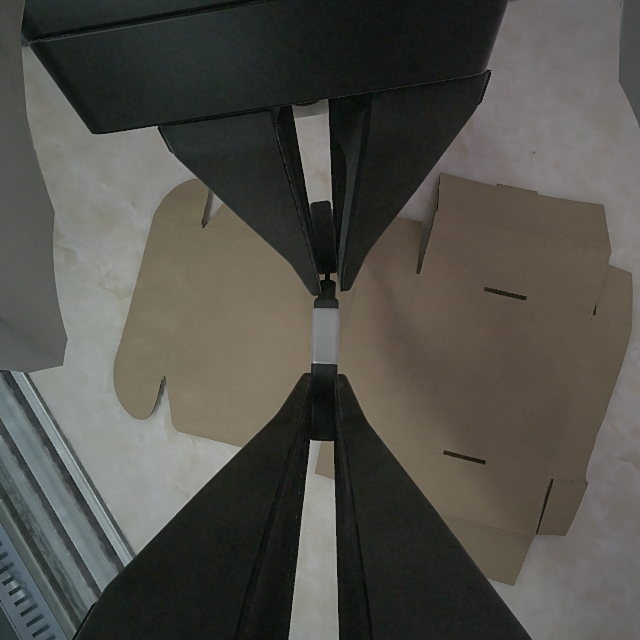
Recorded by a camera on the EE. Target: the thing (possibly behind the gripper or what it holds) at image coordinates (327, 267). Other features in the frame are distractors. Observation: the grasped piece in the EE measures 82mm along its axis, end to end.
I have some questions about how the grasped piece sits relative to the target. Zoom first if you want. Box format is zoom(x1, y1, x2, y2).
zoom(300, 220, 400, 320)
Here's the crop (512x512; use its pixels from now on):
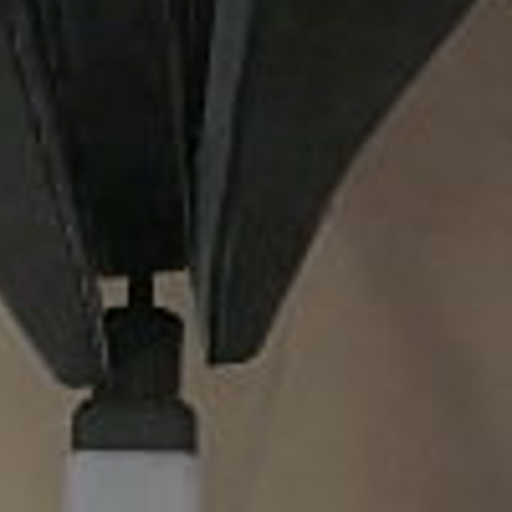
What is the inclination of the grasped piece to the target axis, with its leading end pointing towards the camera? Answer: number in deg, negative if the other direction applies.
4
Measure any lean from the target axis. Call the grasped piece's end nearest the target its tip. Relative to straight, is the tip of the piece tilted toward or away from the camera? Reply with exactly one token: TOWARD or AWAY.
TOWARD
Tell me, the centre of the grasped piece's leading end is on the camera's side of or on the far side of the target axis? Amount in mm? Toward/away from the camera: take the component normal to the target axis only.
Far side, 0.4 mm
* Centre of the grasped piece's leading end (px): (141, 263)
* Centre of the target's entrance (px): (142, 244)
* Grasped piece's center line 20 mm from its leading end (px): (135, 443)
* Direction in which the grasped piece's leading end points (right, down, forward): [0.04, -0.97, 0.24]
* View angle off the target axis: 59 deg
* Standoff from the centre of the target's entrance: 2.0 mm
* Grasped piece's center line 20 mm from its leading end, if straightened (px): (162, 437)
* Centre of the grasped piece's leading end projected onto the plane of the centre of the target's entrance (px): (139, 246)
